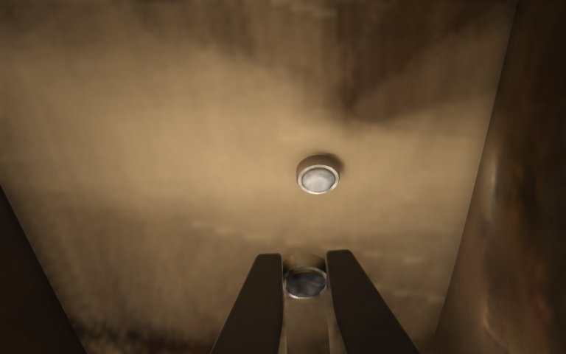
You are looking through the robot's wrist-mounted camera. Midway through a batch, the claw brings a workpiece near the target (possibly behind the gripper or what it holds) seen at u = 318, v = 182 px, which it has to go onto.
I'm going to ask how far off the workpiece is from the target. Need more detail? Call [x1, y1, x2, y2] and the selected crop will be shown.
[200, 114, 440, 354]
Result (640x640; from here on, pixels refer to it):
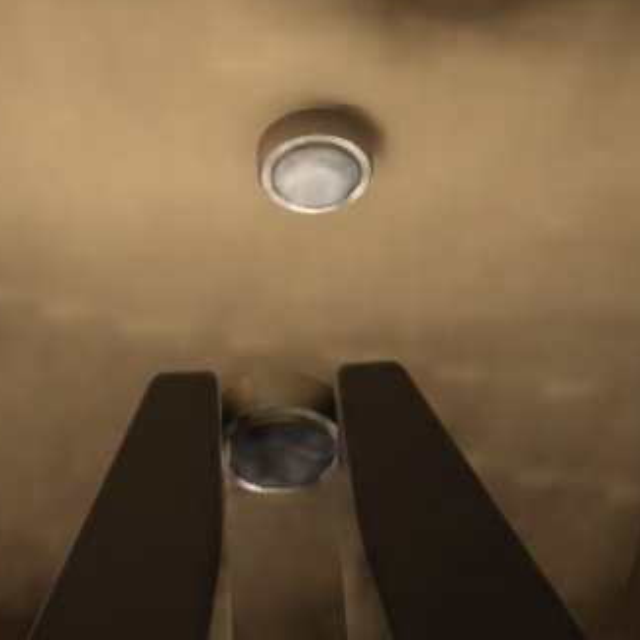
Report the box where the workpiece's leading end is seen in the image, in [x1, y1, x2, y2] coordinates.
[209, 367, 346, 460]
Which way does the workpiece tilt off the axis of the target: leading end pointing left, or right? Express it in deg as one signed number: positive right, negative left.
-1
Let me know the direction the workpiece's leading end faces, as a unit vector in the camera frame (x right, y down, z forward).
[-0.03, -0.64, 0.77]
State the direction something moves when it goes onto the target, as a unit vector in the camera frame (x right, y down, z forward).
[-0.01, -0.69, 0.72]
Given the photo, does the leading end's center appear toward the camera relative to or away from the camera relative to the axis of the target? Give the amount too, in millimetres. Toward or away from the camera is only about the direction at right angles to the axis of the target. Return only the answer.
2.3 mm toward
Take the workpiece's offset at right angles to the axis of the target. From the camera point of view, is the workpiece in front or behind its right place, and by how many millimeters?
In front, 2.3 mm
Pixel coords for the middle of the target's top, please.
(316, 181)
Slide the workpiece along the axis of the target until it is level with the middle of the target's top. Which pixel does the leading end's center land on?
(266, 161)
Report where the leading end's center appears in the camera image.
(277, 414)
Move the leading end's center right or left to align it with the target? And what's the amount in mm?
3.6 mm right
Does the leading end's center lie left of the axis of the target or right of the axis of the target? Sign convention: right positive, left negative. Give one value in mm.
-3.6
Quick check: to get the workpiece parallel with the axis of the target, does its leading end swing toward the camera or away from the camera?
Toward
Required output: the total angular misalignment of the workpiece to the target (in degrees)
4
